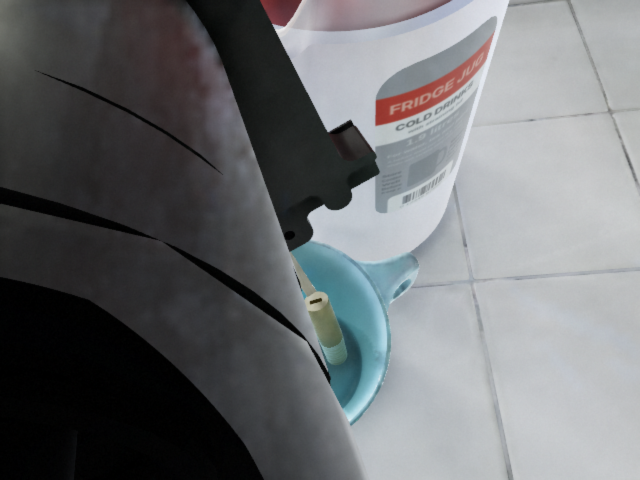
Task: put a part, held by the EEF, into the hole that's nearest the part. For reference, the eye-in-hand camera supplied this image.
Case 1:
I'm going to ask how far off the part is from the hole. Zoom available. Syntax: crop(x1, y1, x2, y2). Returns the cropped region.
crop(260, 240, 360, 340)
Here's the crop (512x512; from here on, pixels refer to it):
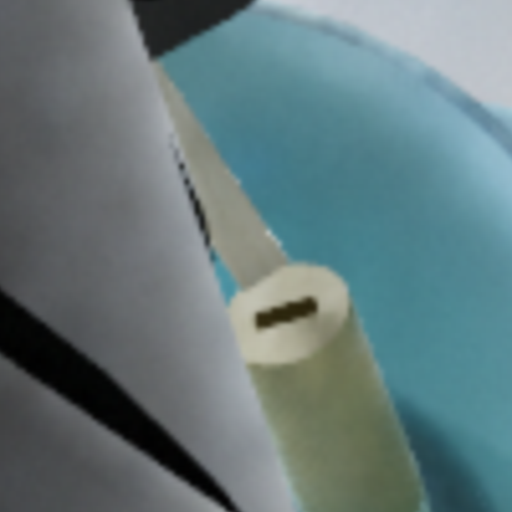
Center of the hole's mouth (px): (285, 313)
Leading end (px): (264, 274)
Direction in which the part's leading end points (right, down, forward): [0.46, 0.76, 0.46]
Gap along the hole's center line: 3.5 mm
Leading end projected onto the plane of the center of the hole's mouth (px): (275, 300)
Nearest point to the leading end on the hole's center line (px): (274, 287)

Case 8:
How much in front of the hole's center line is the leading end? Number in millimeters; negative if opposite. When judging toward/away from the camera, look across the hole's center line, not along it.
-1.9

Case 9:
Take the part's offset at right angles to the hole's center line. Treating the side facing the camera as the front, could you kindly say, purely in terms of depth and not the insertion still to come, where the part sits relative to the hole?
Behind it

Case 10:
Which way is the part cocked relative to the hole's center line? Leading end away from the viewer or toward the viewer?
Toward

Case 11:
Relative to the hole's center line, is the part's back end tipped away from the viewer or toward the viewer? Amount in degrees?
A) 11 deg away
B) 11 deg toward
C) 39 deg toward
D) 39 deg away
A

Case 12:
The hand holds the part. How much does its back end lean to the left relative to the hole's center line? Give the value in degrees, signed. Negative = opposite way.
9

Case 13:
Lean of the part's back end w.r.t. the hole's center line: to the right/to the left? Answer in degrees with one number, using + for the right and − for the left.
-9

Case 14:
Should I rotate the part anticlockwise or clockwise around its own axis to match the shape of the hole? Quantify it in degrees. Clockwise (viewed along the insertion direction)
Can't tell exactly from this view: probably between 25 deg clockwise and 6 deg anticlockwise. A closer look or another angle would help.
